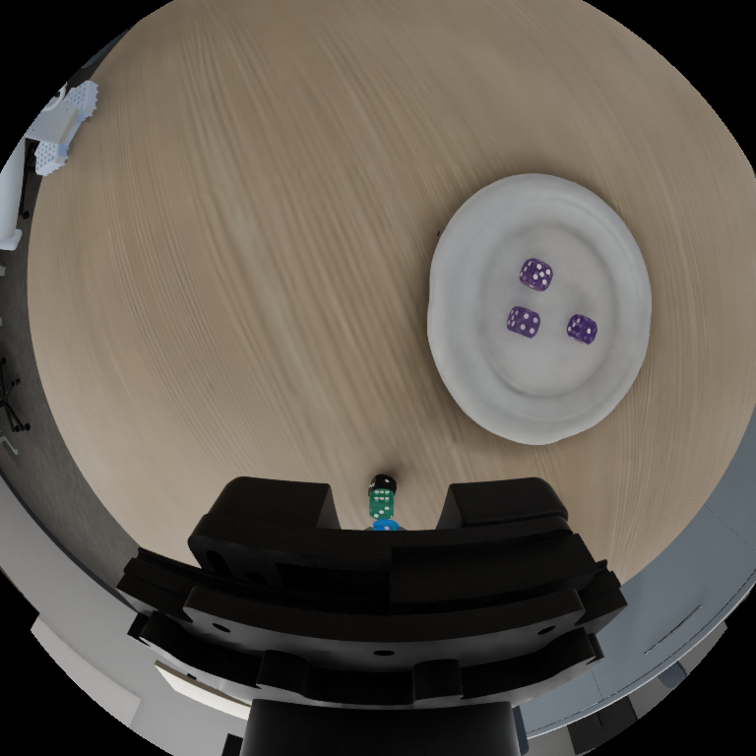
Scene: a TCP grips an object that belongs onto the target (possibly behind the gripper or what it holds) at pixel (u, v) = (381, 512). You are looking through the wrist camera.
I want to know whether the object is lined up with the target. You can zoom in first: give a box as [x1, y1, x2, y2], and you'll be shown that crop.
[320, 480, 420, 580]
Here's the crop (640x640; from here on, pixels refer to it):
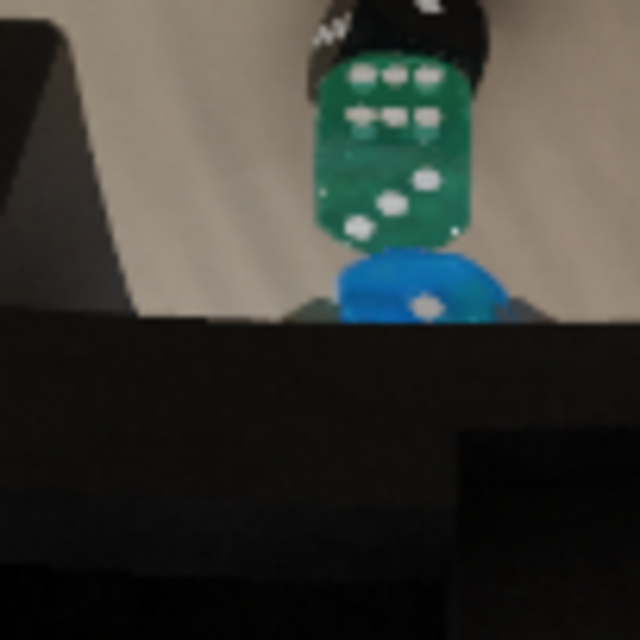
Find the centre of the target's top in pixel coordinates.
[392, 204]
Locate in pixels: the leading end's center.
[413, 295]
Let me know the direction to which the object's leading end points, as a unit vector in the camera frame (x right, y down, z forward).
[0.02, -0.37, 0.93]
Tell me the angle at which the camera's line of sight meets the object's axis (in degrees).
50 deg
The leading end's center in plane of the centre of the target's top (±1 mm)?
no
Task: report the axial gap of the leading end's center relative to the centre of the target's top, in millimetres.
9.1 mm
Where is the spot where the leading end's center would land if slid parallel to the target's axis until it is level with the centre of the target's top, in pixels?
[413, 225]
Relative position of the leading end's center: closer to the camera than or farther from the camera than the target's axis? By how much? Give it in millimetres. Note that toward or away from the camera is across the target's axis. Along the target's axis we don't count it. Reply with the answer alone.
farther, 2.6 mm
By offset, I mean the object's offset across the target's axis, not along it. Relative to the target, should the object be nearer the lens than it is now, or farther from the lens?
Nearer
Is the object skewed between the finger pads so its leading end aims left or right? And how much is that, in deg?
Hard to tell from this view: probably between 8 deg left and 35 deg right. A closer look or another angle would help.
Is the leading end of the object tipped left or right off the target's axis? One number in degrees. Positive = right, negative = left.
0
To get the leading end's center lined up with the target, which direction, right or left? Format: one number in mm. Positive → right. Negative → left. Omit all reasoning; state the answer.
-1.9
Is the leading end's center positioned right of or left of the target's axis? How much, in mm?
right, 1.9 mm
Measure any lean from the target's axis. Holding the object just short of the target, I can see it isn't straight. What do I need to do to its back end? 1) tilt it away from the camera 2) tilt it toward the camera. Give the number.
2
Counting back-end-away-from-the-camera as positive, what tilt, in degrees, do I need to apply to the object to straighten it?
-6 degrees
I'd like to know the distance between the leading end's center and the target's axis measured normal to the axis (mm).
3.2 mm
